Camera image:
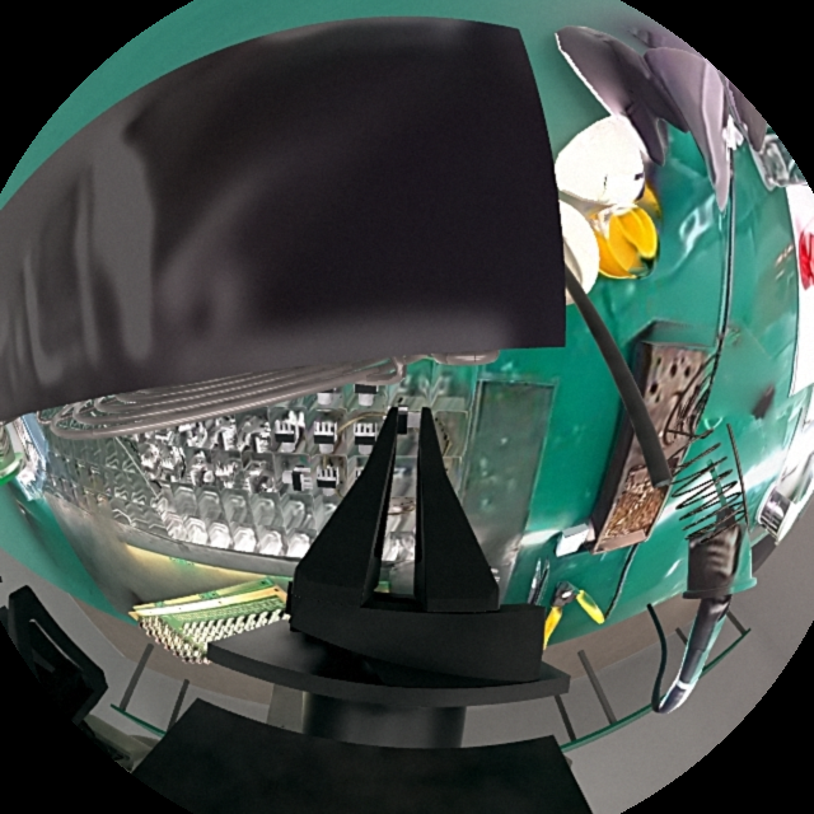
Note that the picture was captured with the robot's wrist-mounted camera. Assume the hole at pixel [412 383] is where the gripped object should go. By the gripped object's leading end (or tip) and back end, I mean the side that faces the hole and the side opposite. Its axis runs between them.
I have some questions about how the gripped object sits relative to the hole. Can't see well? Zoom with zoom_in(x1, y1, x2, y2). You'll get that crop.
zoom_in(300, 320, 480, 500)
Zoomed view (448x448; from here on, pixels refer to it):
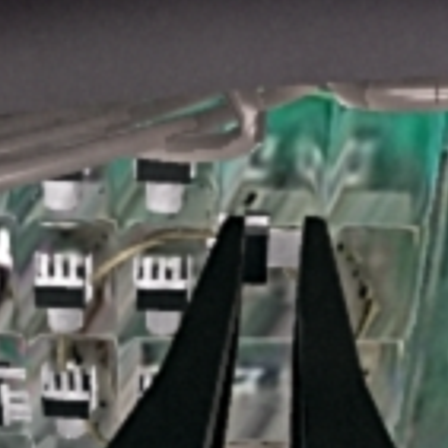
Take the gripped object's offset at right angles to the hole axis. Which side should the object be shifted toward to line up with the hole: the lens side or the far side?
the lens side
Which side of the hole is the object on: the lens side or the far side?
the far side
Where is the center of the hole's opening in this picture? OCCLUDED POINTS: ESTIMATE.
(280, 157)
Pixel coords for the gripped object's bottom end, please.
(256, 235)
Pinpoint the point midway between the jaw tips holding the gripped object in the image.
(273, 233)
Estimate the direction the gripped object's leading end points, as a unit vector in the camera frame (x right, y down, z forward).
[0.03, -0.41, 0.91]
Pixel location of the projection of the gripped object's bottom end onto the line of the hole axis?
(282, 163)
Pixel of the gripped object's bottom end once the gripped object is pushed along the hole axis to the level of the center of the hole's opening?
(255, 228)
